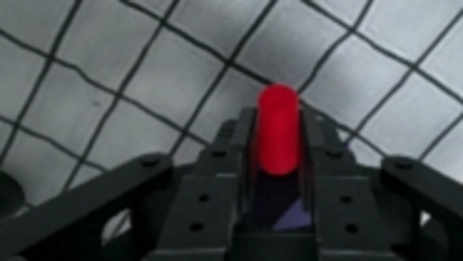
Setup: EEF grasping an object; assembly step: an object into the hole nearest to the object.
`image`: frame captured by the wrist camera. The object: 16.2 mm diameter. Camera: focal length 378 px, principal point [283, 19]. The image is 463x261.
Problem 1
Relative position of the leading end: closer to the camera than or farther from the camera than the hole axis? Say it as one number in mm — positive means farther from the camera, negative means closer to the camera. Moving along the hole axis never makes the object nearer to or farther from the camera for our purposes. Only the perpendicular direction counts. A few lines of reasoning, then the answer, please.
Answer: Leading end at [279, 157], hole at [281, 164]
Gap along the axis ≈ 5.5 mm
Pushed straight in, it lands at [279, 168]
Its miss has a component of 4.4 px closer to the camera
Scale that way ≈ 1.6 px/mm
Offset = 4.4 / 1.6 = 2.8 mm
Answer: -2.8
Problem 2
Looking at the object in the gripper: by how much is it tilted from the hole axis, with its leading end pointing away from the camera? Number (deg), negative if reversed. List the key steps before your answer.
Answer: Leading end at [279, 157]
30 mm back along its center line: [278, 108]
If it were straight, that would be at [276, 95]
The difference has a component of 11.0 px closer to the camera
At about 1.36 px/mm, that's 11.0 / 1.36 = 8.1 mm
Its tail end leans asin(8.1 / 30) = 16° that way, so its leading end points farther from the camera
Answer: 16
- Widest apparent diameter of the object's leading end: 39 px
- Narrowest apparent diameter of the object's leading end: 33 px
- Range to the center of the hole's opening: 17.6 cm
